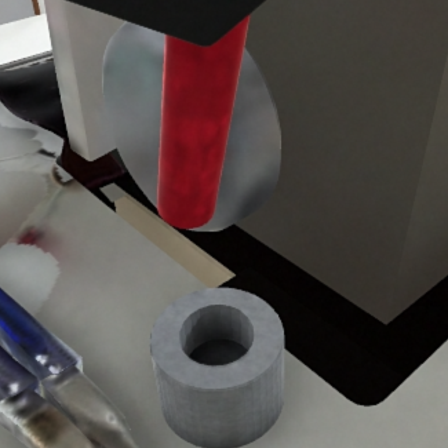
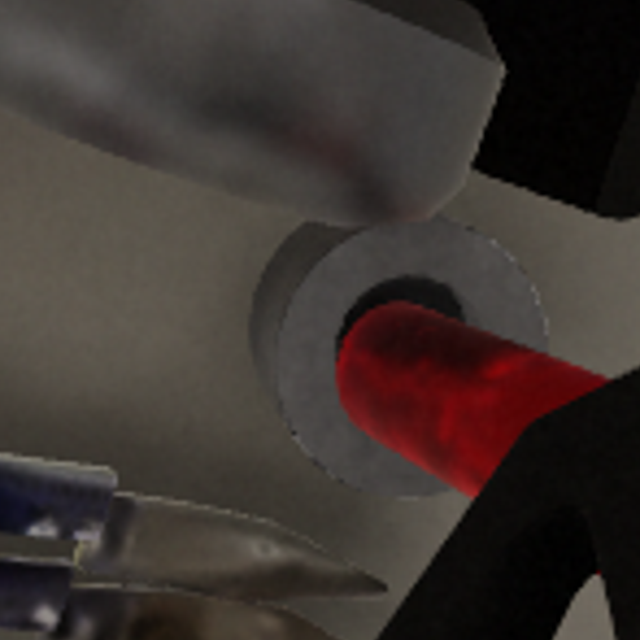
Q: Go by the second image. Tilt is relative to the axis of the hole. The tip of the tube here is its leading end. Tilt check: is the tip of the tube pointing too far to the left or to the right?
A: left
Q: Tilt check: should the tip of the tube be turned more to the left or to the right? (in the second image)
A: right
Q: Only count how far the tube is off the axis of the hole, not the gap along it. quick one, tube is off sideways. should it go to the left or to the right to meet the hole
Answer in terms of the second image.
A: to the right
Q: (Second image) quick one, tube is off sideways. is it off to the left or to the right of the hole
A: to the left
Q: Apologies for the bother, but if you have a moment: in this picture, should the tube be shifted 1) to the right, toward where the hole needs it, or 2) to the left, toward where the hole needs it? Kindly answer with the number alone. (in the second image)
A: 1
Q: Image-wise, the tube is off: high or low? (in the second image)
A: High
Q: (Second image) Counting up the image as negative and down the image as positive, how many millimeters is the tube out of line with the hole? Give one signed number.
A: -4.7 mm
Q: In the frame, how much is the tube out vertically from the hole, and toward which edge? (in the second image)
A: 4.7 mm, toward the top edge
